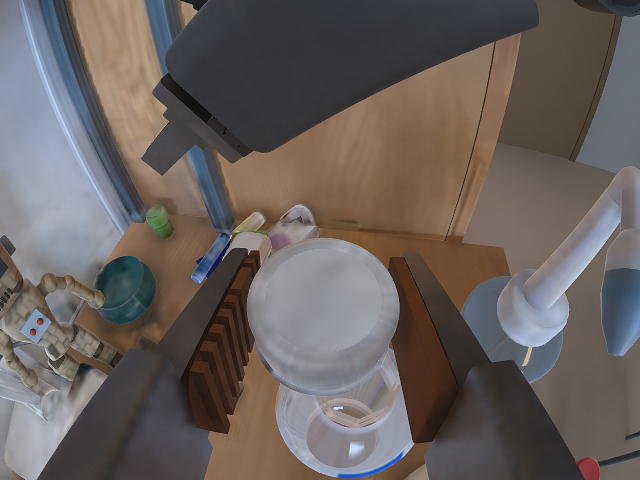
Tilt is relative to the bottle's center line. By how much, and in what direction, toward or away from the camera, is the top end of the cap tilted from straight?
4° toward the camera

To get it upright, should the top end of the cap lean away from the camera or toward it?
away

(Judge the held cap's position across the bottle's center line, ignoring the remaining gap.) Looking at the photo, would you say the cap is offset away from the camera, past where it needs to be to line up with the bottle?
Yes

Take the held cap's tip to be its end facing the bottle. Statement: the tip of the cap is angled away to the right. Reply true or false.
false

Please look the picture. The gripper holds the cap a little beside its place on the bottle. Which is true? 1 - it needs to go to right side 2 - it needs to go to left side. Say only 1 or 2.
1

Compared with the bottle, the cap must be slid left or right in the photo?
Right

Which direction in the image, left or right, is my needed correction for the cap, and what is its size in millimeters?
Right, 9.9 mm
